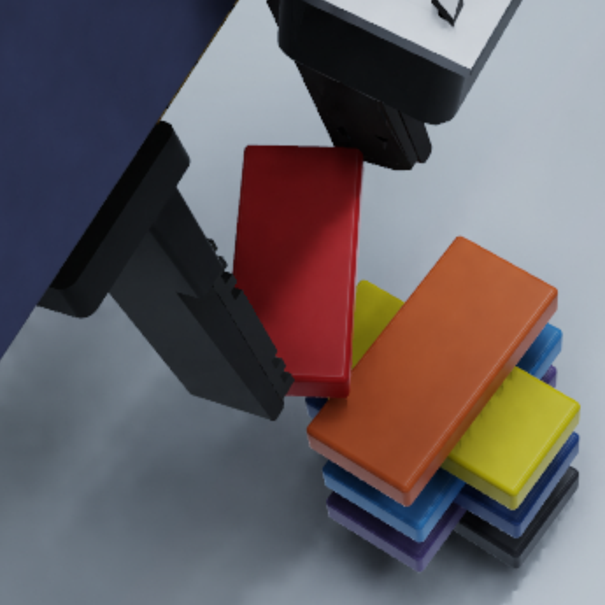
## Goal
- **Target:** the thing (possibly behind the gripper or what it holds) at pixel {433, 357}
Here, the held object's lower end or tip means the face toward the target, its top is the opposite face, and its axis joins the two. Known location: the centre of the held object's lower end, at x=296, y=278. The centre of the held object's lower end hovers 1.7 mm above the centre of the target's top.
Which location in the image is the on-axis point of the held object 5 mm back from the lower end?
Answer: x=294, y=263
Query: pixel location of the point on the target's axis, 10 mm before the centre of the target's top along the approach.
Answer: x=430, y=326
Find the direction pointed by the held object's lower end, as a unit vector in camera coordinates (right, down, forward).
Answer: [0.08, 0.45, 0.89]
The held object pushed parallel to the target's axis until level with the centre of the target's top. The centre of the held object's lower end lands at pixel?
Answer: x=297, y=283
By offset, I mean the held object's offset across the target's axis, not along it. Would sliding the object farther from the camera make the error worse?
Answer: Yes
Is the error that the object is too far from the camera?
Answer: Yes
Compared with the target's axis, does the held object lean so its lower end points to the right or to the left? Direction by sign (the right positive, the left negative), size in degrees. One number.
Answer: -2
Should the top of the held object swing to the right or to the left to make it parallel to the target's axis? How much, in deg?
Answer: 2° left
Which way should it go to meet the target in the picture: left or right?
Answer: Right
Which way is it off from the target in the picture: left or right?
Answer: Left
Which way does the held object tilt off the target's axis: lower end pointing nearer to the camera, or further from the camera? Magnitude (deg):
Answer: 1° further
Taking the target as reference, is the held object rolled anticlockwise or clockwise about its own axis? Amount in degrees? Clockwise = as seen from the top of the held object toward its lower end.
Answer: 32° anticlockwise
